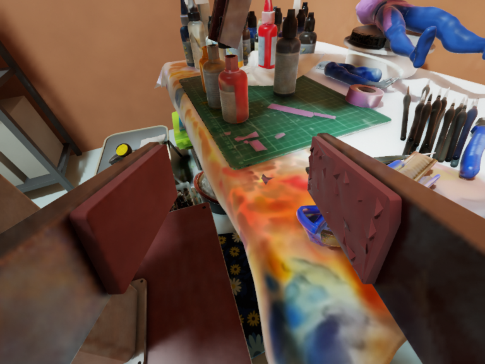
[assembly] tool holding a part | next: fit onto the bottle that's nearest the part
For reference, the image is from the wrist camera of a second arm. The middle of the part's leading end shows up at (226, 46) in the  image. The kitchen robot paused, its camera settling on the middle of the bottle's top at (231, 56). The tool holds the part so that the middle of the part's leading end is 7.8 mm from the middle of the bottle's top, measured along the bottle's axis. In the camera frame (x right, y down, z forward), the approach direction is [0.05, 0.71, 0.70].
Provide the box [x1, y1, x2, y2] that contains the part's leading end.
[218, 45, 235, 48]

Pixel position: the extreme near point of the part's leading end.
(226, 48)

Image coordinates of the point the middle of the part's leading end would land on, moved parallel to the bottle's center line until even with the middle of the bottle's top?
(227, 54)

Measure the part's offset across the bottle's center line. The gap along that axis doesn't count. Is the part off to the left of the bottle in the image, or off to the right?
It's off to the left.

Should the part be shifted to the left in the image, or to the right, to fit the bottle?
It should be shifted to the right.

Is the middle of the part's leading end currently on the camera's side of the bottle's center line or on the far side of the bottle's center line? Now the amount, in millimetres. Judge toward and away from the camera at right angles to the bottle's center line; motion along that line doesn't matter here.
Unclear from this view: probably between 5.0 mm to the camera's side and 12.0 mm to the far side. I'd look again from closer, or from another side.

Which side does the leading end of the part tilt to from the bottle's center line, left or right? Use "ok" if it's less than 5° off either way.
ok
